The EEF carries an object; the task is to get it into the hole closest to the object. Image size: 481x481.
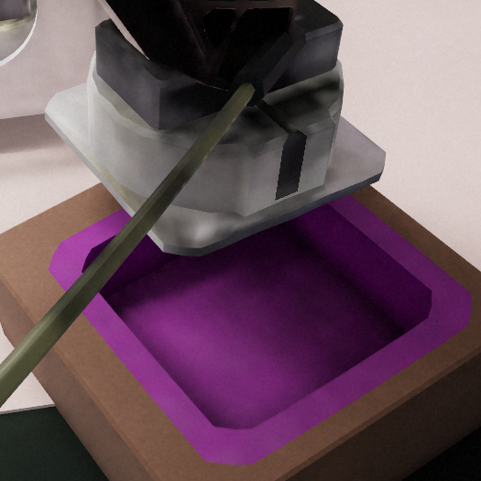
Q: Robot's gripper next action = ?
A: Swing the object's top 6° to the left and 4° toward the viewer, pivoting on its lower end. Move the object 0.0068 m to the right and 0.0193 m toward the viewer. Then push it straight in.

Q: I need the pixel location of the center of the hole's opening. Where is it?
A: (250, 281)

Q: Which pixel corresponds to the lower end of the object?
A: (209, 145)

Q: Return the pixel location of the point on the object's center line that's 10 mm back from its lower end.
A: (213, 100)

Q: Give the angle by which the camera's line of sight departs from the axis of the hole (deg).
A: 41

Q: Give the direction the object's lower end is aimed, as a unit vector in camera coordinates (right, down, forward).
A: [0.00, 0.69, 0.72]

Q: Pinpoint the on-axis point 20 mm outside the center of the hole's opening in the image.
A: (249, 205)

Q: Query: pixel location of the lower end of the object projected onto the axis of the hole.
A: (249, 216)

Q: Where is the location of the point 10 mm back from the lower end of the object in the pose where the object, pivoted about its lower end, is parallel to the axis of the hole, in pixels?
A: (207, 103)

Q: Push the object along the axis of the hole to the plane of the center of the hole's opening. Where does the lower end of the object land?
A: (212, 210)
